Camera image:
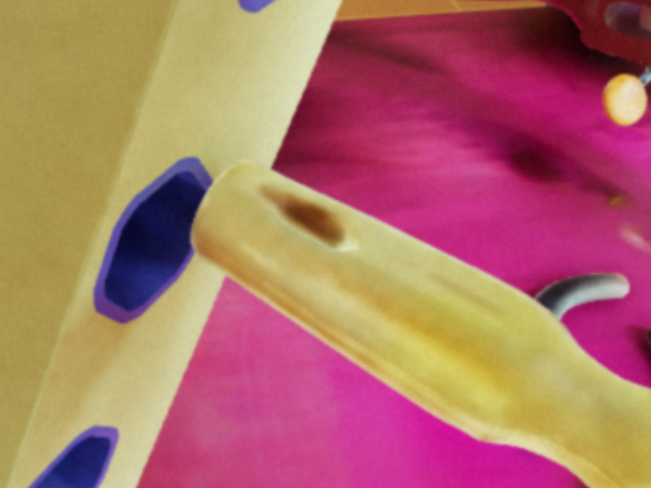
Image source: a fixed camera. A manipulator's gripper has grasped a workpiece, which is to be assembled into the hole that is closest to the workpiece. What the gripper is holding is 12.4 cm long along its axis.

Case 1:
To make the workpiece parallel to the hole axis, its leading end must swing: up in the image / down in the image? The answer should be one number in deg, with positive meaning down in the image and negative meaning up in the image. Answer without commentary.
1
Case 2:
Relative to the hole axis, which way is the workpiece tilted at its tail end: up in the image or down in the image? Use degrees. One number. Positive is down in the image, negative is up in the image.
1
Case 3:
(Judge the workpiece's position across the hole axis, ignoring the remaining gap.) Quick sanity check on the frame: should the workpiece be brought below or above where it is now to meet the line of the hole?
Below
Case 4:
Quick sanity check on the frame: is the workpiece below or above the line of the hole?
Above
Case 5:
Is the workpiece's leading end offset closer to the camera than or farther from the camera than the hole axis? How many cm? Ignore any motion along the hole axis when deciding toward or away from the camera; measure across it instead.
Farther, 0.2 cm
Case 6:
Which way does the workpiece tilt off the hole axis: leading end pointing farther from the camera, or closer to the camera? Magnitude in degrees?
Closer, 2°
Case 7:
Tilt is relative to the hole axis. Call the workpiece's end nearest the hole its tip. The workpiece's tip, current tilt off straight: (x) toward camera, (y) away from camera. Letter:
x
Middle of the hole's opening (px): (158, 243)
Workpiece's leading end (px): (219, 205)
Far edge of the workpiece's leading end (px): (234, 216)
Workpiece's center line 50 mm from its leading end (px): (537, 390)
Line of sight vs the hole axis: 65°
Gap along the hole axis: 0.5 cm
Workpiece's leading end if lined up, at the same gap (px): (183, 258)
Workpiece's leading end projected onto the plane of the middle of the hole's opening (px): (194, 192)
